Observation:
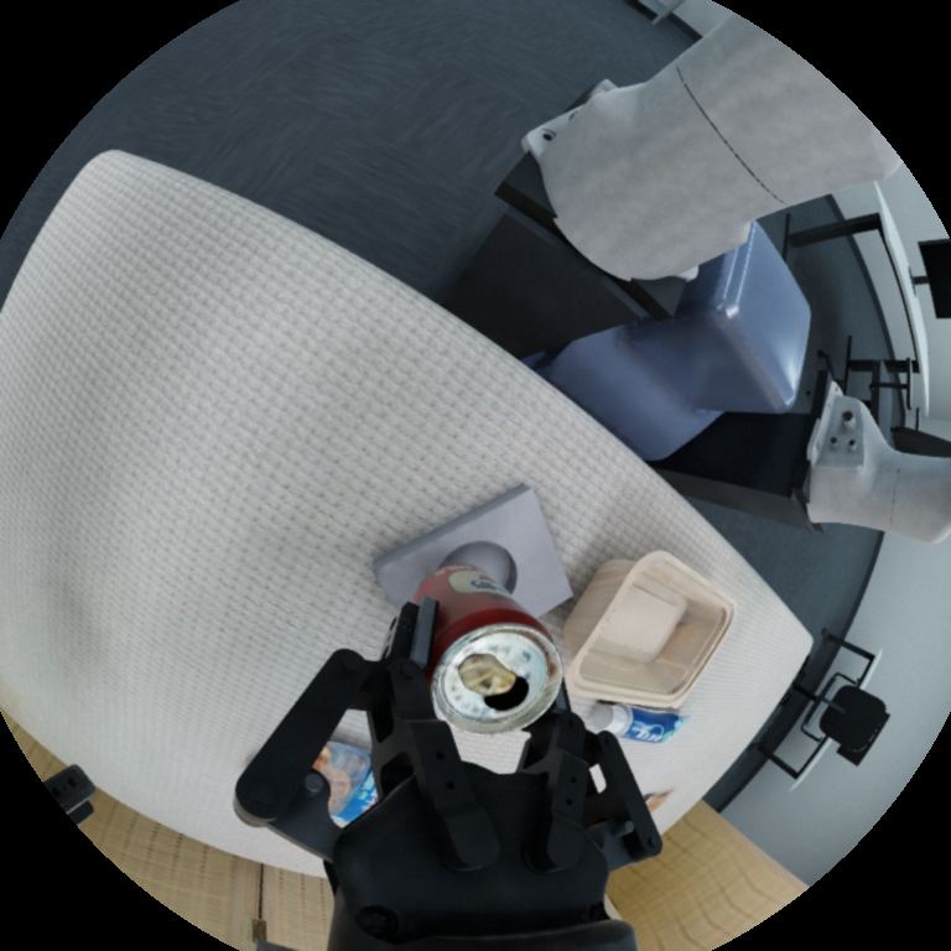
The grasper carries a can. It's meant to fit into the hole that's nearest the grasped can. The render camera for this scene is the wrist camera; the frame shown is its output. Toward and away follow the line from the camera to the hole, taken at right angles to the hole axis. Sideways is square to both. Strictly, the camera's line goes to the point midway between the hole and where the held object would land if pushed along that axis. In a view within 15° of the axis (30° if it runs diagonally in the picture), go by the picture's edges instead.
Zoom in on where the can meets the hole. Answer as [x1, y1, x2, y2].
[280, 460, 580, 760]
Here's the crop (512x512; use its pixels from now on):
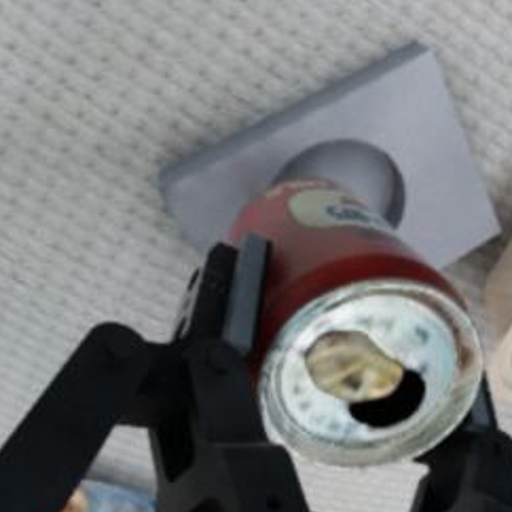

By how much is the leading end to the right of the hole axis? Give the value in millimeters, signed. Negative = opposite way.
-18

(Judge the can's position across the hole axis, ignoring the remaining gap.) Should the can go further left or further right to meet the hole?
right

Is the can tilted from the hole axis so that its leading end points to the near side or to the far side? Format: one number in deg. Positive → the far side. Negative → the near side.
10

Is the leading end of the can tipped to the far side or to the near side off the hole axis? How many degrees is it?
Far side, 10°

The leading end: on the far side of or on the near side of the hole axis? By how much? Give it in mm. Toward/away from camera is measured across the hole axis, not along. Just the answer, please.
Near side, 10 mm
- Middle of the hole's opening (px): (337, 207)
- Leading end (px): (304, 251)
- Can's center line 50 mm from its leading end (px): (337, 313)
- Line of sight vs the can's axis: 22°
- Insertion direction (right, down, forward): [-0.27, -0.15, 0.95]
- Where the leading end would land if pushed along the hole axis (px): (285, 210)
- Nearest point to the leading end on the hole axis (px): (363, 246)
